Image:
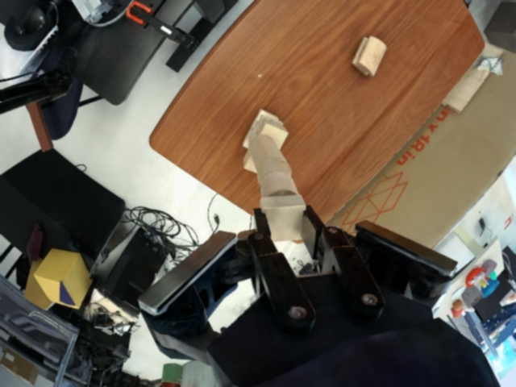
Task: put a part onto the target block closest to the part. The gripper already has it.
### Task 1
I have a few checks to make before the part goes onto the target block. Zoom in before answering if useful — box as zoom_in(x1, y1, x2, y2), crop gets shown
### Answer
zoom_in(230, 150, 330, 250)
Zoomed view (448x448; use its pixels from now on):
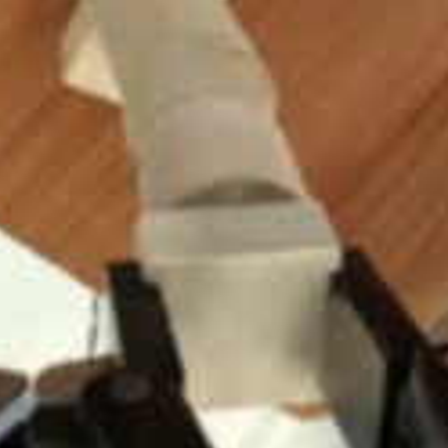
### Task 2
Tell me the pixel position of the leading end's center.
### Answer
(225, 282)
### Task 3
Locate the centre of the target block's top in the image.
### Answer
(236, 255)
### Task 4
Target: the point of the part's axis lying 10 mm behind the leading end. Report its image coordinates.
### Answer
(235, 319)
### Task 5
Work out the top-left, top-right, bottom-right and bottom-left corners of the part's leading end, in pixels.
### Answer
(133, 209), (320, 197), (307, 346), (136, 360)
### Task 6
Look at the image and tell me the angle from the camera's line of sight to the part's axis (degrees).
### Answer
36.7 degrees
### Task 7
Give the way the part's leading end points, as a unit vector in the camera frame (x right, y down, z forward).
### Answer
[-0.09, -0.51, 0.86]
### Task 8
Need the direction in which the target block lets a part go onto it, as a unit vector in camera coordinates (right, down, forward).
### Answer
[-0.07, -0.49, 0.87]
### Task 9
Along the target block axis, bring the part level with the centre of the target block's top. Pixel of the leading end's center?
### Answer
(222, 270)
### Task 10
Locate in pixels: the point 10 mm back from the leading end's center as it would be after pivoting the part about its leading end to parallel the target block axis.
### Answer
(234, 318)
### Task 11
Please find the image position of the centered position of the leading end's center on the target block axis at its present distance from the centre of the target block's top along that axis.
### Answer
(239, 266)
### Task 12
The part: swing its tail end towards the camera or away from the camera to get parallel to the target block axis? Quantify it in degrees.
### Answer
towards, 1.4 degrees
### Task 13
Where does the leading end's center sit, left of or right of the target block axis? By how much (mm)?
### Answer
left, 2.9 mm
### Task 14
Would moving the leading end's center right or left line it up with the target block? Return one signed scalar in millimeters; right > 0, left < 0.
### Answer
2.9
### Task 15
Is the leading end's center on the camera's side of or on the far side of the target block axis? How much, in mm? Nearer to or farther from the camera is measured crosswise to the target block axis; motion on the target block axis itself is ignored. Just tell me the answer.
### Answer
far side, 2.3 mm
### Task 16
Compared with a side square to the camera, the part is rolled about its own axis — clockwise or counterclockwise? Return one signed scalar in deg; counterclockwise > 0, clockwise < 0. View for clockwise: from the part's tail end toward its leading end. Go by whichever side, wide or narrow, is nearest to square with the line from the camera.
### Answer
-14.2
